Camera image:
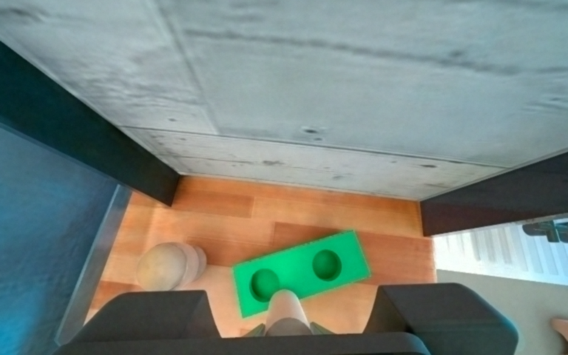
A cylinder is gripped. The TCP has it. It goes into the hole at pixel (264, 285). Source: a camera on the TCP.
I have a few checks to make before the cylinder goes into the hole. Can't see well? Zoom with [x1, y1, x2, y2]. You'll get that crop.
[220, 225, 350, 355]
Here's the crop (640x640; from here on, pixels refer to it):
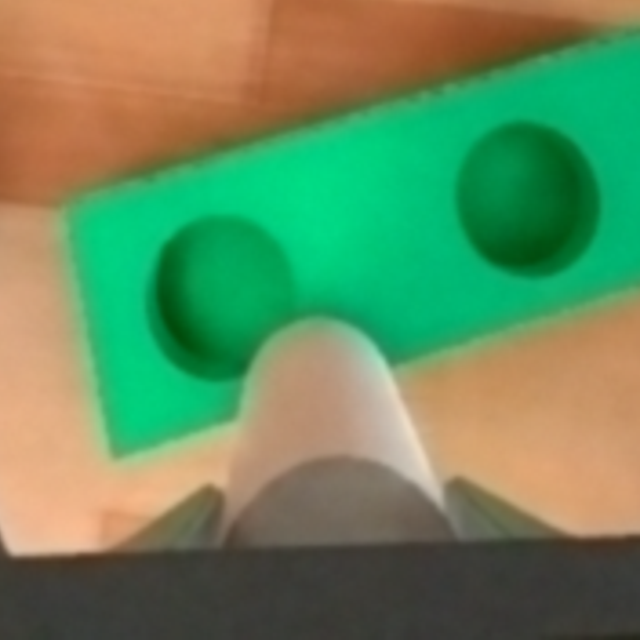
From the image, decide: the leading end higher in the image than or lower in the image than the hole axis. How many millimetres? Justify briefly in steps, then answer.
Leading end at (318, 403), hole at (220, 295)
Gap along the axis ≈ 3.6 mm
Pushed straight in, it lands at (318, 398)
Its miss has a component of 103.0 px down in the image
Scale that way ≈ 5.67 px/mm
Offset = 103.0 / 5.67 = 18.2 mm
Final answer: 18.2 mm lower
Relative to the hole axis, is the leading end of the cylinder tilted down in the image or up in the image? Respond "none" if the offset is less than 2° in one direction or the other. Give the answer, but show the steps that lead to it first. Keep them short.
Leading end at (318, 403)
50 mm back along its center line: (328, 490)
If it were straight, that would be at (324, 496)
The difference has a component of 6.5 px up in the image
At about 8.04 px/mm, that's 6.5 / 8.04 = 0.8 mm
Its rear end leans asin(0.8 / 50) = 1° that way, so its leading end points down in the image
Final answer: none
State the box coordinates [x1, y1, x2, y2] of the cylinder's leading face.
[242, 317, 394, 494]
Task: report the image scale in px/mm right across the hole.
4.9
